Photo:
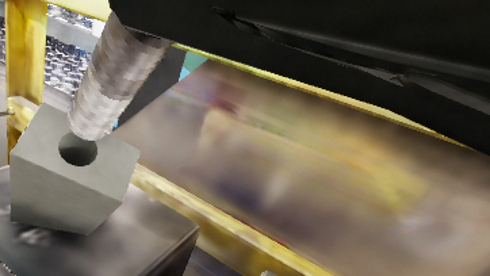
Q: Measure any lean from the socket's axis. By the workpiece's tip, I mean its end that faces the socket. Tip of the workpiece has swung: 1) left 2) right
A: 1
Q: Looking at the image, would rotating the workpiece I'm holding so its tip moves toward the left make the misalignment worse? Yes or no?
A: Yes
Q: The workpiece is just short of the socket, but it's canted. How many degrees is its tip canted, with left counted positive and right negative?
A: +4°
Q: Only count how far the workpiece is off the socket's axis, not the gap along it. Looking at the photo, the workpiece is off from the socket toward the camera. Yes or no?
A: Yes
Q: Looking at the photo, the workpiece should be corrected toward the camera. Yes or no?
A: No
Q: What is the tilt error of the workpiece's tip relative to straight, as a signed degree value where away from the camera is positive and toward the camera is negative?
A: +2°
